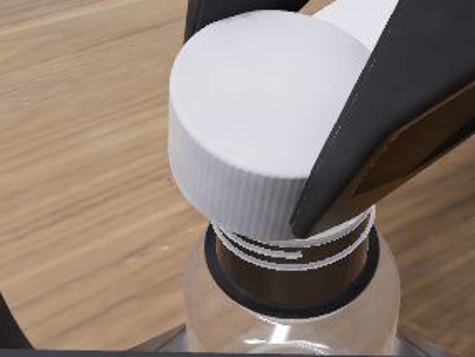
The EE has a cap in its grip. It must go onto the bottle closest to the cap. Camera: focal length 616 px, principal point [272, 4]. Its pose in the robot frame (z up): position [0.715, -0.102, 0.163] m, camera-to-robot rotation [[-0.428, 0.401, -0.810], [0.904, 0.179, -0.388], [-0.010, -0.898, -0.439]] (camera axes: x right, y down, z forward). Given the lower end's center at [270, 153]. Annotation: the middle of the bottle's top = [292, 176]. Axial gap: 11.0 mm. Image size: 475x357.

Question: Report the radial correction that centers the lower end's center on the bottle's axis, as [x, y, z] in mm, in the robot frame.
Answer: [-7.4, 1.1, 0.0]

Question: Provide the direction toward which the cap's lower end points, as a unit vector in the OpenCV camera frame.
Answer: [-0.11, 0.77, 0.63]

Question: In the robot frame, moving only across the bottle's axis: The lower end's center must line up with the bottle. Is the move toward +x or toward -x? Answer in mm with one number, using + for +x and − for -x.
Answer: -7

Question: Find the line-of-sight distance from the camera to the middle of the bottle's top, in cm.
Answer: 12.7 cm

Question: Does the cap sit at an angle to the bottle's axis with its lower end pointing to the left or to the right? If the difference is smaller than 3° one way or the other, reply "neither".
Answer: Left

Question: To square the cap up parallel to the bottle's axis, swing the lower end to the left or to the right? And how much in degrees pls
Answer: 7° right

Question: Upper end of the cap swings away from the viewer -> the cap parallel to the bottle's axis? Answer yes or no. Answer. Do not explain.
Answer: Yes

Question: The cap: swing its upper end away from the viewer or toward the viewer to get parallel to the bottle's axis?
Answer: Away

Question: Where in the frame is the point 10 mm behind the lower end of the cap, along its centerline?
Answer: [277, 117]

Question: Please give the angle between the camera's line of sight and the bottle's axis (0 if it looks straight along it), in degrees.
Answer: 48

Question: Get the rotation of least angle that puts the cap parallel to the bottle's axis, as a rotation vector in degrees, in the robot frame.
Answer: [12, -9, 0]

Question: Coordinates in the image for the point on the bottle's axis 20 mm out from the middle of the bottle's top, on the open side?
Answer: [292, 92]

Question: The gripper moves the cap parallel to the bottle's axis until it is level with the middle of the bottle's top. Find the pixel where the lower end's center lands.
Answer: [271, 199]

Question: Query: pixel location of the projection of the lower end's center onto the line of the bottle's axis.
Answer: [292, 131]

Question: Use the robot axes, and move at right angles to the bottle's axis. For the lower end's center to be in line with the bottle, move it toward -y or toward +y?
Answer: +y

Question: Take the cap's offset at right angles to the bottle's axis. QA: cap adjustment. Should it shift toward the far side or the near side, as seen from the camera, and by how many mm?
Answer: Far side, 6 mm
